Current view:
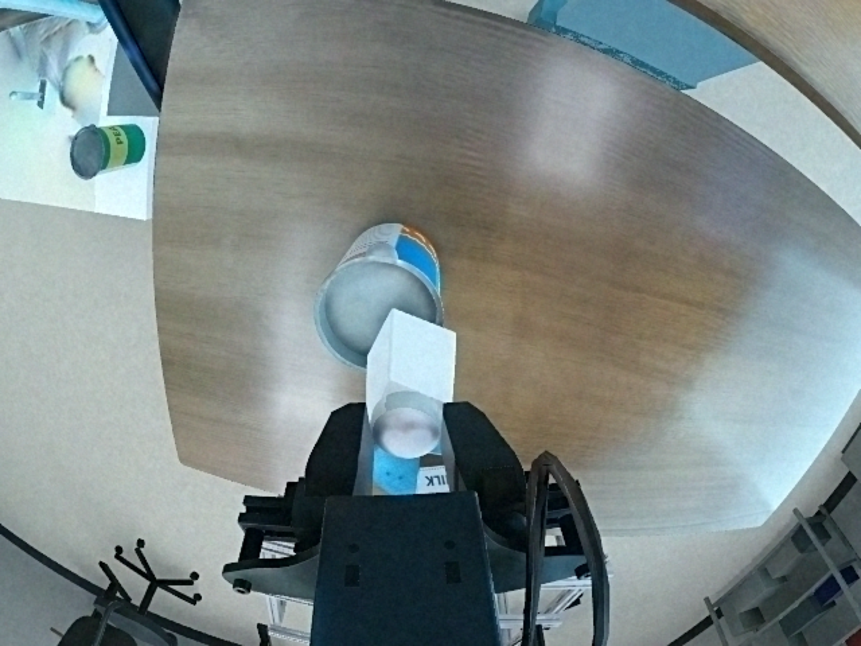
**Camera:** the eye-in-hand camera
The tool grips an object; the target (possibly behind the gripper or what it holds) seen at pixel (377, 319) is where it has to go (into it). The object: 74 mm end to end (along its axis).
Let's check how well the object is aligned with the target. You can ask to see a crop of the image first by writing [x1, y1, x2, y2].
[260, 160, 590, 490]
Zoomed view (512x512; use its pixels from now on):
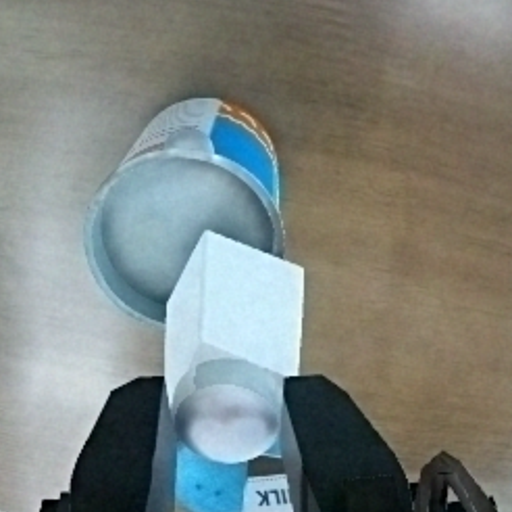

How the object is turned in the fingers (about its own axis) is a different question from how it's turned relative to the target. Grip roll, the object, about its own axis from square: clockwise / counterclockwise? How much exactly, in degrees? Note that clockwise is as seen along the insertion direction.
27 deg clockwise

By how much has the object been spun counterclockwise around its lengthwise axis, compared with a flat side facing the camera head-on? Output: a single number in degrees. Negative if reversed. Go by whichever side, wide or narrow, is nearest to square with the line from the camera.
-19

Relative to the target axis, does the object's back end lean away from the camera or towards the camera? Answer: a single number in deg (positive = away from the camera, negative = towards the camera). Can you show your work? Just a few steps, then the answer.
If it were straight, the object would be seen about 29° from end-on
It's seen about 28° from end-on
Its back end leans 29 - 28 = 1° towards the camera, so its leading end points away from the camera
So: -1

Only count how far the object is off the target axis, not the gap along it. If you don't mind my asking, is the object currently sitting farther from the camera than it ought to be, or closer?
farther

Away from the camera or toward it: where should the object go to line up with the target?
Toward it

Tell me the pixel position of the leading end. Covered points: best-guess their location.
x=235, y=287

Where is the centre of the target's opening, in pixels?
x=182, y=247

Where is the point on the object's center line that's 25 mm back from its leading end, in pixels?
x=232, y=327

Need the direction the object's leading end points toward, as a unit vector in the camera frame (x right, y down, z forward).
[0.00, -0.42, 0.91]

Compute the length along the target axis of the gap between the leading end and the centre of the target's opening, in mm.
1.5

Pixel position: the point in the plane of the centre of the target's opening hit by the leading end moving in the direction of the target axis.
x=236, y=285

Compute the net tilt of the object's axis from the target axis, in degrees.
1
